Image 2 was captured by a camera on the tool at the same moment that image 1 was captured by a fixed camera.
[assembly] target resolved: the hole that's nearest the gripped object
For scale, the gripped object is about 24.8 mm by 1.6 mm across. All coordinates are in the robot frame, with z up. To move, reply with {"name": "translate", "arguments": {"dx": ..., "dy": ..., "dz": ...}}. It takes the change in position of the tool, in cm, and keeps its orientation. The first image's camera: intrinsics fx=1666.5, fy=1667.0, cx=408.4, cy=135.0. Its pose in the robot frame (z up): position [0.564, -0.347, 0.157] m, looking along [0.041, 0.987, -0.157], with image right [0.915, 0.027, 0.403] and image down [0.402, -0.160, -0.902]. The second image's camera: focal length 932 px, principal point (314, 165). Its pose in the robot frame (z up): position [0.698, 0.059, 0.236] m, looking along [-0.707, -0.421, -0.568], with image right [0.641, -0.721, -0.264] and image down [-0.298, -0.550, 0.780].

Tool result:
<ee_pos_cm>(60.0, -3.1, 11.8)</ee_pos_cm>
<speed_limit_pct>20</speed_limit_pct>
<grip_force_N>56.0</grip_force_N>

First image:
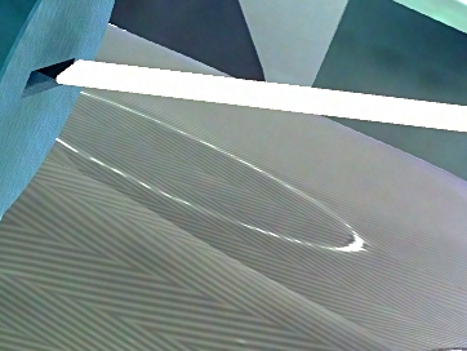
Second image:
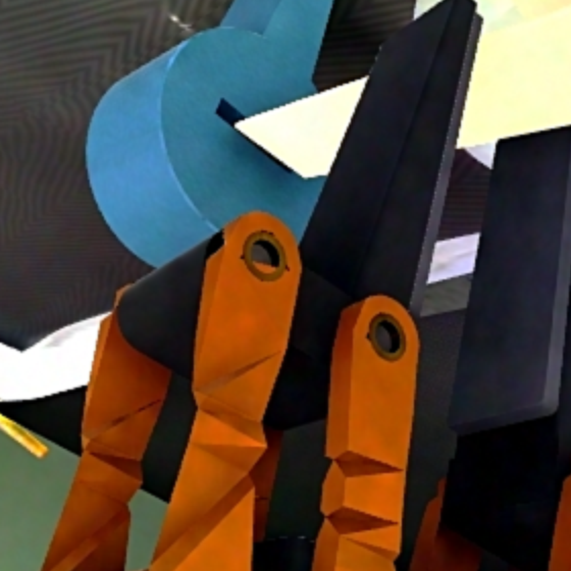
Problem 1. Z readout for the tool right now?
11.8 cm
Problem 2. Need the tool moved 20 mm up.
{"name": "translate", "arguments": {"dx": 0.0, "dy": 0.0, "dz": 2.0}}
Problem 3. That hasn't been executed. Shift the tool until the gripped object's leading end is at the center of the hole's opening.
{"name": "translate", "arguments": {"dx": -0.3, "dy": 0.4, "dz": -0.3}}
